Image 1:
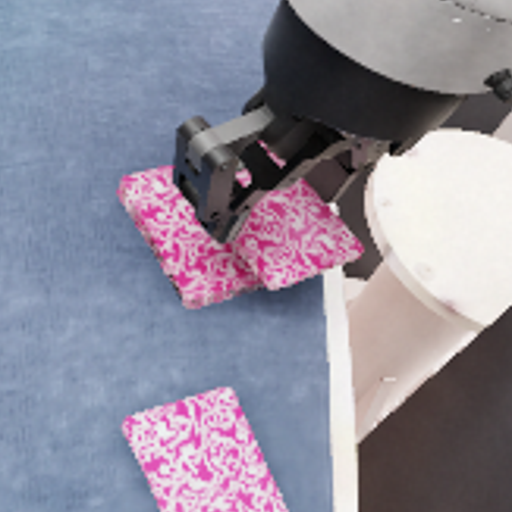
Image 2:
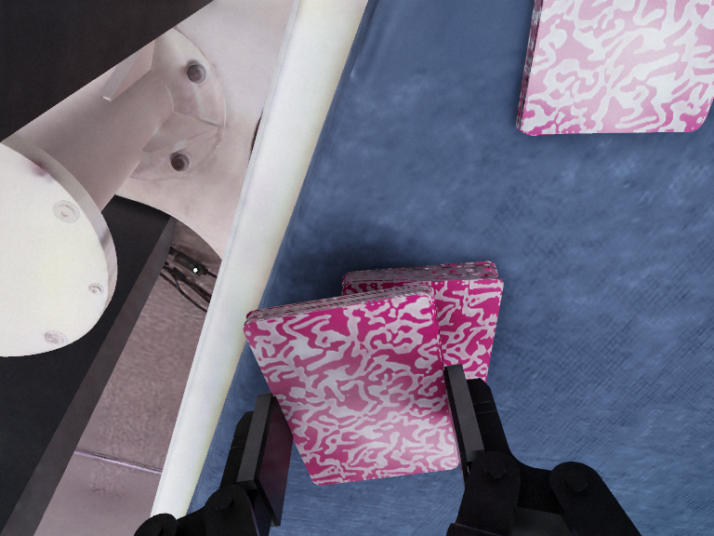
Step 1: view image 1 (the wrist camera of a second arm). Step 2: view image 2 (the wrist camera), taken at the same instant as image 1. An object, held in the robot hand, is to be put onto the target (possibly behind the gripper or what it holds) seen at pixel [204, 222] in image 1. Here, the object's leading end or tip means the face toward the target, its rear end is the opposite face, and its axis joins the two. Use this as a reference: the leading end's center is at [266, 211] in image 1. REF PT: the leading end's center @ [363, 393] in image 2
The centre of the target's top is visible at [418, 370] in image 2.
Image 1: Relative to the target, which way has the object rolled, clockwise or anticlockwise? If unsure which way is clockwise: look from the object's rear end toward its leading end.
anticlockwise
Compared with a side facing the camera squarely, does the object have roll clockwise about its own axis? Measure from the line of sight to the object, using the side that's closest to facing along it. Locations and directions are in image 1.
yes
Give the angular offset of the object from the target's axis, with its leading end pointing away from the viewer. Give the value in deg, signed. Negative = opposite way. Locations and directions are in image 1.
-2
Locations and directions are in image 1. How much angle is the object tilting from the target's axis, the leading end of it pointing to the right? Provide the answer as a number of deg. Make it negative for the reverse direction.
-2
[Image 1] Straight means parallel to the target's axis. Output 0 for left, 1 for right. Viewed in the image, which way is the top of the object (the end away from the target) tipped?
1
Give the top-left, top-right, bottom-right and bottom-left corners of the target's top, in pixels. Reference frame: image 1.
[118, 176], [220, 152], [291, 275], [186, 301]
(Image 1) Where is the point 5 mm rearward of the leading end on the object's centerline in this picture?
[269, 206]
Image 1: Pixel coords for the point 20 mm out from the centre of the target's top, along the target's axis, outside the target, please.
[210, 203]
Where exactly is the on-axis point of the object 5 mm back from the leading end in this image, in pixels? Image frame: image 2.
[364, 404]
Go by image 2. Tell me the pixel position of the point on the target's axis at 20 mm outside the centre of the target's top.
[426, 409]
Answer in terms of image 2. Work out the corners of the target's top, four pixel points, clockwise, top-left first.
[343, 284], [506, 278], [477, 436], [348, 442]
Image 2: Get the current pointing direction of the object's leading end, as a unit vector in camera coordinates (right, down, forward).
[0.00, -0.57, 0.82]
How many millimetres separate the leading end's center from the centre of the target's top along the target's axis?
23.7 mm
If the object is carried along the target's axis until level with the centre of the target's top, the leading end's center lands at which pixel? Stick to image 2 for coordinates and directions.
[360, 346]
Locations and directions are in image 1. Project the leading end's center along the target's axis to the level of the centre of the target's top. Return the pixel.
[257, 233]
